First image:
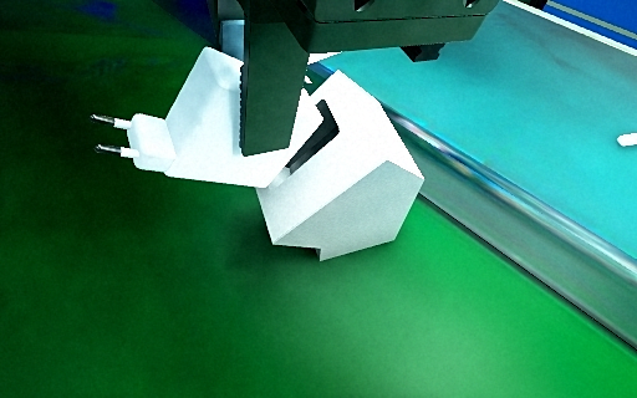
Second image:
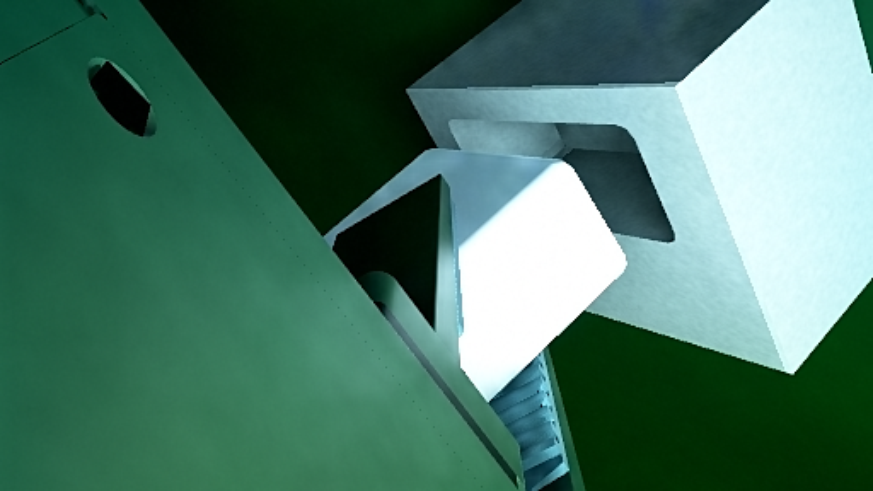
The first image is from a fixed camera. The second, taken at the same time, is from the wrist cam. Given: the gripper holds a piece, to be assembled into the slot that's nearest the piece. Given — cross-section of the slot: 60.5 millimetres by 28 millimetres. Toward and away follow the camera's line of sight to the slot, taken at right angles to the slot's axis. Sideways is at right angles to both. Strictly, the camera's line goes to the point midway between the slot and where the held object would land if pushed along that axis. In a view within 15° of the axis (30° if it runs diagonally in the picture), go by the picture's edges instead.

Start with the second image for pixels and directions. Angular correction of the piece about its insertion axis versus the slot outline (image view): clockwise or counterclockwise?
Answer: clockwise
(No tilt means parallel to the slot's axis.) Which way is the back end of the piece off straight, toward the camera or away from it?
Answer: Away from the camera, by 6°.
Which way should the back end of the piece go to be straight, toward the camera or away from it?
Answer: Toward the camera, by 6°.
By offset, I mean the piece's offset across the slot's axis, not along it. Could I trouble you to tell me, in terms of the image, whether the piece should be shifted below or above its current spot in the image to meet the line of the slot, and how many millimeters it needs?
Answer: Below, 0.7 mm
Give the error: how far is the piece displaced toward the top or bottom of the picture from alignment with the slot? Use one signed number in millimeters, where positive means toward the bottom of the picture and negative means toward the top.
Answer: -0.7 mm
